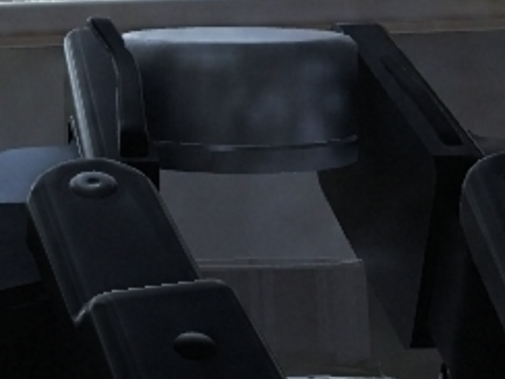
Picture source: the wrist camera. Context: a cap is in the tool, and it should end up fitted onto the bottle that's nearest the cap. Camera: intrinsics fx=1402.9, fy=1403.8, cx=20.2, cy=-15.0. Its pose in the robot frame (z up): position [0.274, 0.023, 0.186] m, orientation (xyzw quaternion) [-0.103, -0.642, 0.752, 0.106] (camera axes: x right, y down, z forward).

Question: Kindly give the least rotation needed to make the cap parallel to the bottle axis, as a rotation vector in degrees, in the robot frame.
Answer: [10, -2, 0]

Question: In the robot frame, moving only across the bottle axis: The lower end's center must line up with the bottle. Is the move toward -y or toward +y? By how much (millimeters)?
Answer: +y, 4.7 mm

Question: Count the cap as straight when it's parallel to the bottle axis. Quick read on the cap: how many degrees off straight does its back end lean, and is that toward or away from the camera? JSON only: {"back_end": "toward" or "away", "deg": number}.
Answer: {"back_end": "toward", "deg": 10}

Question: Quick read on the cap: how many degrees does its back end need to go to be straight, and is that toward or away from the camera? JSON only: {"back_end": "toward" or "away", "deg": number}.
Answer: {"back_end": "away", "deg": 10}

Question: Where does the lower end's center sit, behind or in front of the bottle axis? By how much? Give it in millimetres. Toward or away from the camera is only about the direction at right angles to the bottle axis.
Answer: Unclear from this view: somewhere between 1.0 mm behind and 23.0 mm behind. A closer look or another angle would help.

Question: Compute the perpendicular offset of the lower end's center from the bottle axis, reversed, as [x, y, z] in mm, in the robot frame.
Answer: [-0.4, 4.7, 0.0]

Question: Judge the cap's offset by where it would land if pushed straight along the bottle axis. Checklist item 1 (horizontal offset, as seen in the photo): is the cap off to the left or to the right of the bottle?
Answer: Left

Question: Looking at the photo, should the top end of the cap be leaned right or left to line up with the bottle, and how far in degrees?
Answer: Left, 2°

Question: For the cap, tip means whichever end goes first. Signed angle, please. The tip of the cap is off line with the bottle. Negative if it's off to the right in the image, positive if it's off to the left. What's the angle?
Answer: 2°
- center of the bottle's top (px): [259, 261]
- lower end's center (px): [233, 154]
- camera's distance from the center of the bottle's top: 16.3 cm
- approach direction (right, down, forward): [0.02, 0.99, -0.15]
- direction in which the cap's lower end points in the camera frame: [0.01, 1.00, 0.03]
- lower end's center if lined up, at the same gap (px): [254, 153]
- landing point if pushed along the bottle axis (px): [238, 260]
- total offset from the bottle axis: 4.8 mm
